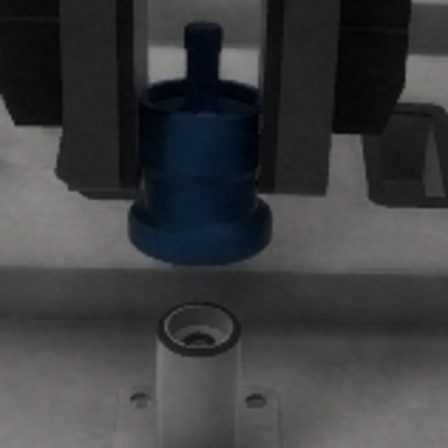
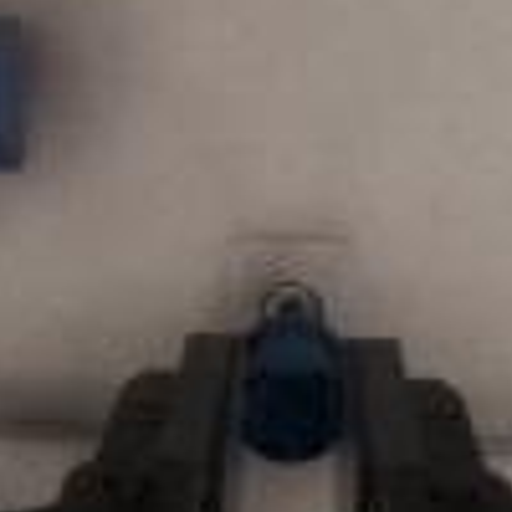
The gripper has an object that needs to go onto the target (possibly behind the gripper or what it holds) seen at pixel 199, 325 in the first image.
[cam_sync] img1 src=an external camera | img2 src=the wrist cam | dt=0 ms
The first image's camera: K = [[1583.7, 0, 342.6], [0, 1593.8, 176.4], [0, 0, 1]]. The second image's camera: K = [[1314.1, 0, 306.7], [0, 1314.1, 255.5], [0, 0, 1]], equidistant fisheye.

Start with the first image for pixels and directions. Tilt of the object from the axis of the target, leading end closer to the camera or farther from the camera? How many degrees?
closer, 14°
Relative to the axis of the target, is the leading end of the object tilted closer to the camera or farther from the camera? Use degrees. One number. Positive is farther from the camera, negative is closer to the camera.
-14
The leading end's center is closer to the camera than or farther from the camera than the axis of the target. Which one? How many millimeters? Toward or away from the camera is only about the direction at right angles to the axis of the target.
farther, 5.7 mm
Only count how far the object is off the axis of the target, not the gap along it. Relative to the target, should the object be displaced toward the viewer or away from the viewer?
Toward the viewer
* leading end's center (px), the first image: (200, 240)
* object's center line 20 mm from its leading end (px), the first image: (203, 47)
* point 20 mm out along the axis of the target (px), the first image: (201, 158)
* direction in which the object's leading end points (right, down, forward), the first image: [-0.05, 0.94, 0.34]
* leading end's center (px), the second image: (290, 364)
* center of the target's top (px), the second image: (291, 313)
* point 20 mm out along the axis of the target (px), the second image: (290, 334)
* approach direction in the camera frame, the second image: [-0.01, -0.07, 1.00]
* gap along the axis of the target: 6.3 mm
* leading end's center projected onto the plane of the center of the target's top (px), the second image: (291, 356)
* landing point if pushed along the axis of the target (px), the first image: (199, 289)
